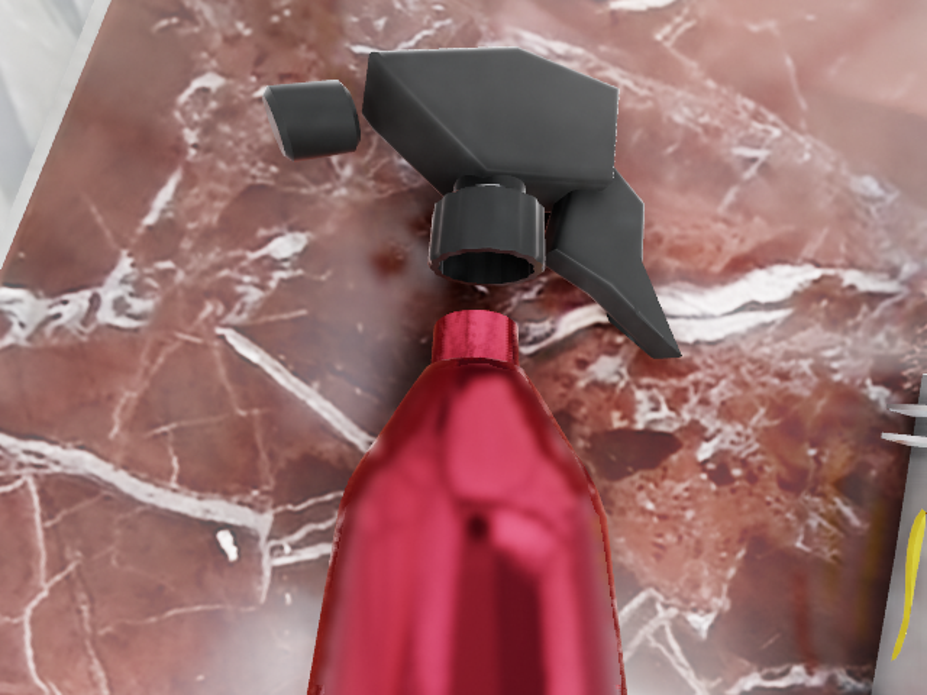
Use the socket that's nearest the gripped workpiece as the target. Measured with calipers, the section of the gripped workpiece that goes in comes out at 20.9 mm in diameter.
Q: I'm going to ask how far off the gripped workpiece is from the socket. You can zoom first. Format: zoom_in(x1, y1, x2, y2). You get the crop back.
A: zoom_in(220, 135, 780, 695)
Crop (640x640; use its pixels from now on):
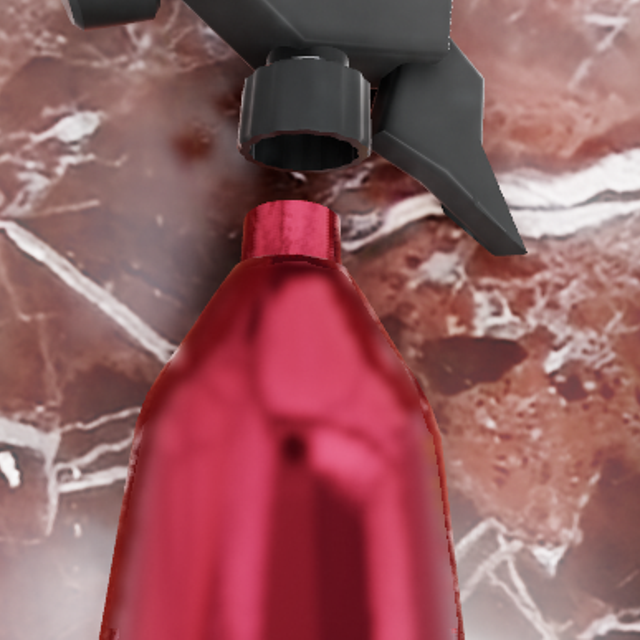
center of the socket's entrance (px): (303, 154)
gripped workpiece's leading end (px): (292, 224)
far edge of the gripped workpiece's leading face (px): (291, 244)
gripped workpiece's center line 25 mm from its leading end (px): (289, 339)
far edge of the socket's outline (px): (302, 170)
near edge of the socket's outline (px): (305, 133)
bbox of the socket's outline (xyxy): [249, 133, 359, 170]
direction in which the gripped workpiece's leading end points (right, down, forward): [0.04, -0.91, 0.41]
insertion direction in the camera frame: [0.04, -0.99, 0.11]
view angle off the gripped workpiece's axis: 62.9°
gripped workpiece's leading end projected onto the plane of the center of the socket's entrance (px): (294, 162)
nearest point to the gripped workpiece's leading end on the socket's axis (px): (301, 220)
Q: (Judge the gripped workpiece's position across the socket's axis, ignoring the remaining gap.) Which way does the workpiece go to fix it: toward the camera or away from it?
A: Toward the camera, 5.5 mm.
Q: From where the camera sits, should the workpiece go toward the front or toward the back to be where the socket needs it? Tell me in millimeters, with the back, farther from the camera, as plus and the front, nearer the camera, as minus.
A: -5.5 mm
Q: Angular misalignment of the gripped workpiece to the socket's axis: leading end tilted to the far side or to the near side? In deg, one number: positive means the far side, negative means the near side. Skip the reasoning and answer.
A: 18.2
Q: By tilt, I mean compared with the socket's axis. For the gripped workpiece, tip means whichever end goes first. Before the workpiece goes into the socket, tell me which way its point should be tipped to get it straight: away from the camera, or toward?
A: Toward
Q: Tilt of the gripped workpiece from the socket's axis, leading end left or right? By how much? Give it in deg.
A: 1.0° left
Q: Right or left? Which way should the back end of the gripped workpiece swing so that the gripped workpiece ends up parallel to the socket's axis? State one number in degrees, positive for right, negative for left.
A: -1.0
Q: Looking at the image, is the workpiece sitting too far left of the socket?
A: Yes
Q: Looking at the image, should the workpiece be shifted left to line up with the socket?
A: No
